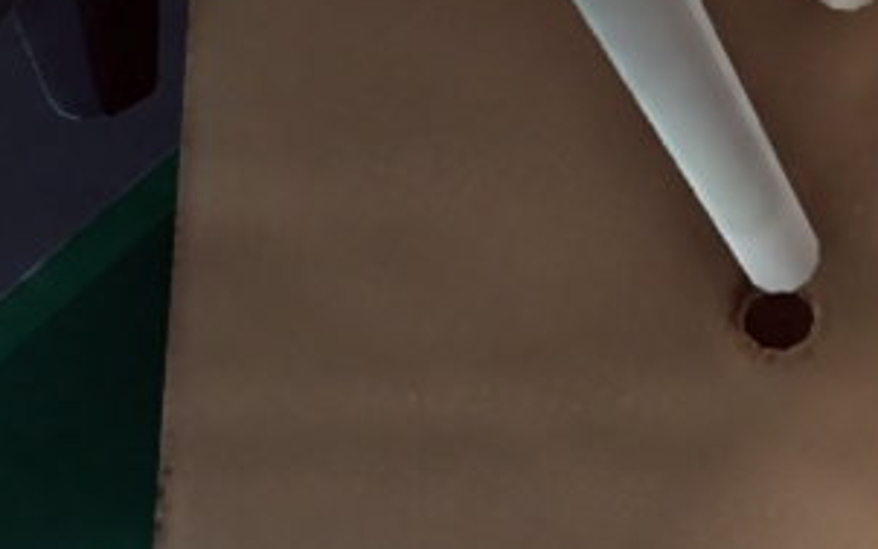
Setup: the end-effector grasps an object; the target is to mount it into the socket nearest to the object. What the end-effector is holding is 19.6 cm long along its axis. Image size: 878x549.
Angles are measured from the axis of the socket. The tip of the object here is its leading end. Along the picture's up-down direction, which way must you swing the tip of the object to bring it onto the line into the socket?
Upward
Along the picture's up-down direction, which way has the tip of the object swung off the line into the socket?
Downward
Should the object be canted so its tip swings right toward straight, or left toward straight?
Left
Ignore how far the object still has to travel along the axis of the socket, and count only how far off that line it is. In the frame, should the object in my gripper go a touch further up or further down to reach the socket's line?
down
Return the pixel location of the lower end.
(782, 257)
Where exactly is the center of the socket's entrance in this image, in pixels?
(778, 313)
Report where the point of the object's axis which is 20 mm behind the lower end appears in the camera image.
(731, 167)
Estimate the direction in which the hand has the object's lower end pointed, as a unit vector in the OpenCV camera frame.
[0.04, 0.27, 0.96]
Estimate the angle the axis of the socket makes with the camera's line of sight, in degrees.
10
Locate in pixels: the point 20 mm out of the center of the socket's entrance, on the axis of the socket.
(772, 245)
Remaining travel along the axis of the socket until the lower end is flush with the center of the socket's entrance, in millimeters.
Can't tell exactly when looking along the axis: about 0 to 14 mm. A look from the side would help.
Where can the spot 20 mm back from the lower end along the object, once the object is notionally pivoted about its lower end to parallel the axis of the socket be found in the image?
(776, 180)
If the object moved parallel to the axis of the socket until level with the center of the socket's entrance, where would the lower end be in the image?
(782, 260)
